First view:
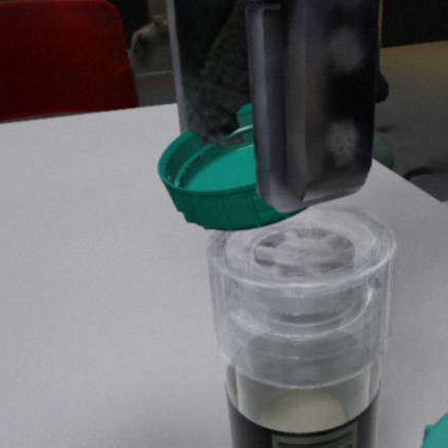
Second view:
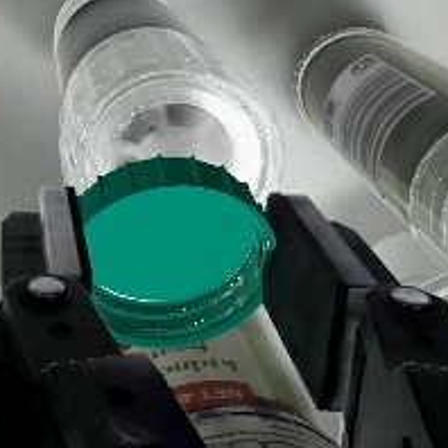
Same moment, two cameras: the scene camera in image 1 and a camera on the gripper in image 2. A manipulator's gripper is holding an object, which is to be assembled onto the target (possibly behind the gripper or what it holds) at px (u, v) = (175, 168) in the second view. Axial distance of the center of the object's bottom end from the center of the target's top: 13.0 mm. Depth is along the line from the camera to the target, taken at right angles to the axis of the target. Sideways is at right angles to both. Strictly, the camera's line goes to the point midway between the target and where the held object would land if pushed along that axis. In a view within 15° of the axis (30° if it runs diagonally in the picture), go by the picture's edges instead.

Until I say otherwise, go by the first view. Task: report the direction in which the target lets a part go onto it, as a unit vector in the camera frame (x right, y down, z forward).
[-0.01, 0.89, 0.46]
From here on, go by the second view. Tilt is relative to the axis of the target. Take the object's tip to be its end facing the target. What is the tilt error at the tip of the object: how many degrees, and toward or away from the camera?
14° toward the camera
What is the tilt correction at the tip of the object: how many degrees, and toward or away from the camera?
14° away from the camera
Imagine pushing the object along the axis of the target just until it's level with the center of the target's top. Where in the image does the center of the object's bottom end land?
(151, 204)
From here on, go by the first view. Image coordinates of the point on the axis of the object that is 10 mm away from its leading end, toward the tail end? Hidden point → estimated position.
(249, 146)
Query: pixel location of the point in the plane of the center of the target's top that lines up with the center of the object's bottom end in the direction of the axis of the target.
(264, 232)
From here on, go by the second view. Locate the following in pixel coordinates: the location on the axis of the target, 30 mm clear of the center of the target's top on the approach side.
(204, 230)
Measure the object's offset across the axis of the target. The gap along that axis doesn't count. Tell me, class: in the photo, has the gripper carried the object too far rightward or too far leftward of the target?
It has carried it too far leftward.
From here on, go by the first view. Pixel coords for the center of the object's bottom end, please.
(261, 183)
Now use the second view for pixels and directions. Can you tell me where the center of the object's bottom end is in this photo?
(161, 231)
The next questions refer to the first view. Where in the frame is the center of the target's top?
(302, 231)
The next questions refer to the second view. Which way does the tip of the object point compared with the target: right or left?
Right
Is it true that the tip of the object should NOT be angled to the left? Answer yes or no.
no
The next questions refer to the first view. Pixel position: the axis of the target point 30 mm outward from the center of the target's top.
(300, 112)
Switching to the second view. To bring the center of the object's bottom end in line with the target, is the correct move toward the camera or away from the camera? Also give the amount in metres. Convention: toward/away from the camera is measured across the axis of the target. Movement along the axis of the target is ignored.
toward, 0.0057 m
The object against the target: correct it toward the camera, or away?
toward the camera
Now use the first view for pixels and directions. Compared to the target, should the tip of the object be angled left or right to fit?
Left.
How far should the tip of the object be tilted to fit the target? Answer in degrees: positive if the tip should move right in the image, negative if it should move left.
-13°
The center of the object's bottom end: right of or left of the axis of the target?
left
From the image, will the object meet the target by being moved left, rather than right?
No
